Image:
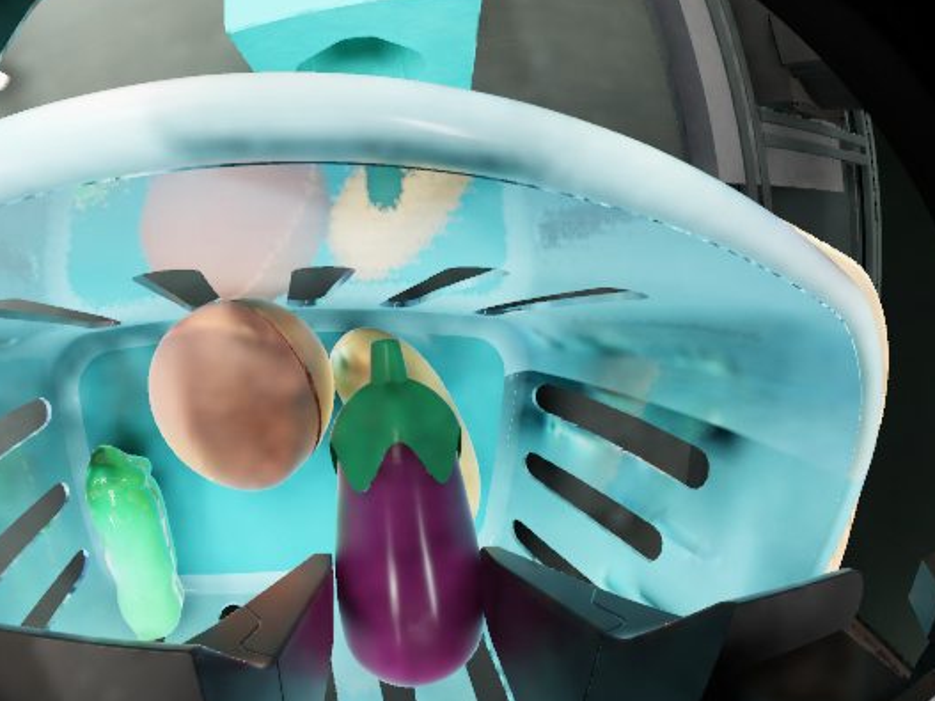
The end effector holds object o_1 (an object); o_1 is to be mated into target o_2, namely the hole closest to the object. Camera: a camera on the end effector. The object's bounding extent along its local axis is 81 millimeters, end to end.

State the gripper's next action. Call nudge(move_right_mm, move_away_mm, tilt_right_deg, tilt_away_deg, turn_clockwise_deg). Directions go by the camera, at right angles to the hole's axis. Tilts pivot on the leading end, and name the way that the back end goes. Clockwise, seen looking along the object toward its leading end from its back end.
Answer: nudge(2.4, 1.7, 0, -1, 0)
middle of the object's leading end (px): x=384, y=338
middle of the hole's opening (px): x=360, y=73
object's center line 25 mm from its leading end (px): x=397, y=457
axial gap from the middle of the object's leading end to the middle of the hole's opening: 64.4 mm
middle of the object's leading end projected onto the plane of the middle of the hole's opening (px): x=349, y=71
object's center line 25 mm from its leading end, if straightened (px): x=397, y=458
